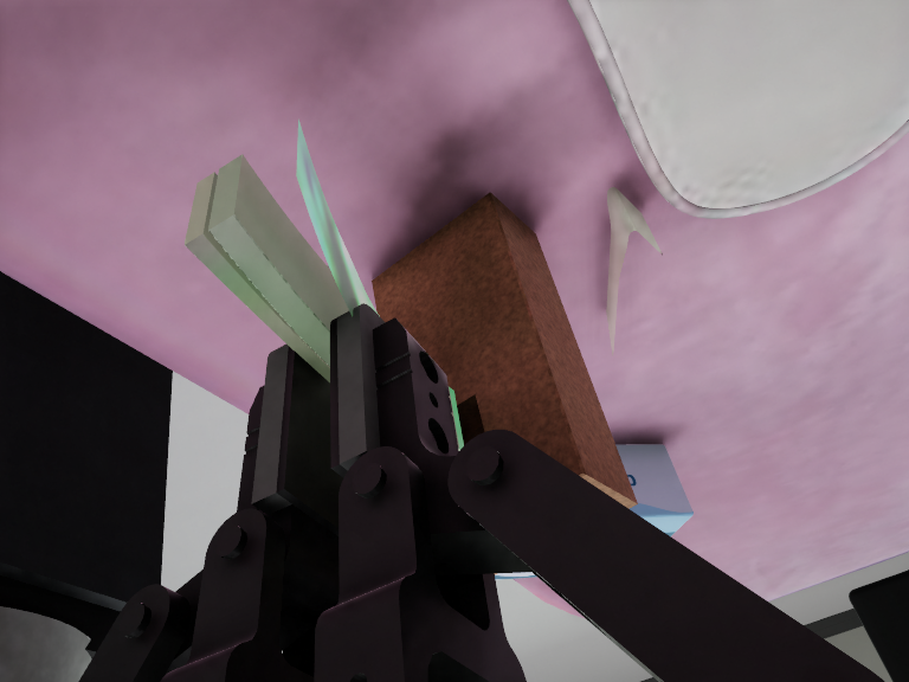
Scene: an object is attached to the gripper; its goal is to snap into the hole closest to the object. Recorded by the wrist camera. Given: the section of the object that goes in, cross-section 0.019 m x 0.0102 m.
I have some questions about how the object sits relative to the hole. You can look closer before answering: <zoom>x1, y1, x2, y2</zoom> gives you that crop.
<zoom>130, 200, 610, 680</zoom>
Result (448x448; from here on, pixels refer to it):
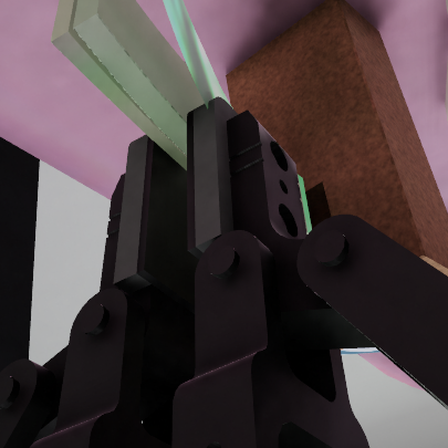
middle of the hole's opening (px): [311, 228]
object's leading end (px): [291, 213]
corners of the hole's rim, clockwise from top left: [284, 205], [322, 181], [340, 254], [299, 278]
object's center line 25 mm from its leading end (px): [236, 156]
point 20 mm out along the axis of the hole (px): [259, 202]
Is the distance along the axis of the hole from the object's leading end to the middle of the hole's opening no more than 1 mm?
no
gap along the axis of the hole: 7.3 mm
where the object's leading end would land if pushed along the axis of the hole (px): [309, 223]
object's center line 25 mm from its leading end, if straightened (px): [221, 177]
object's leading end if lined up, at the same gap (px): [293, 219]
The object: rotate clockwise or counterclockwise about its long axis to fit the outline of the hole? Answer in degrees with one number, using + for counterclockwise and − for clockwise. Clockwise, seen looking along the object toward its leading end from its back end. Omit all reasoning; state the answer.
-1
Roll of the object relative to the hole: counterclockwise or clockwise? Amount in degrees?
1° counterclockwise
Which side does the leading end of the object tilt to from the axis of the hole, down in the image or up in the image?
down
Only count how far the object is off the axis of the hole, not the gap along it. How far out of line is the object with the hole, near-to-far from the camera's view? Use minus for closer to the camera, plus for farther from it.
+1.5 mm
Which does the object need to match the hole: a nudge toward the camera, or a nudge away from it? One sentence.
It needs a nudge toward the camera.
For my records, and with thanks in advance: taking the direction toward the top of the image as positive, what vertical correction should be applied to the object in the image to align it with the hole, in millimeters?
-1.0 mm
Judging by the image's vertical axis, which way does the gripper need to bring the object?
Down
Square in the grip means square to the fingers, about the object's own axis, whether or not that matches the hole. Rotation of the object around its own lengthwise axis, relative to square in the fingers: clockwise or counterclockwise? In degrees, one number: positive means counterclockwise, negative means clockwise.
1
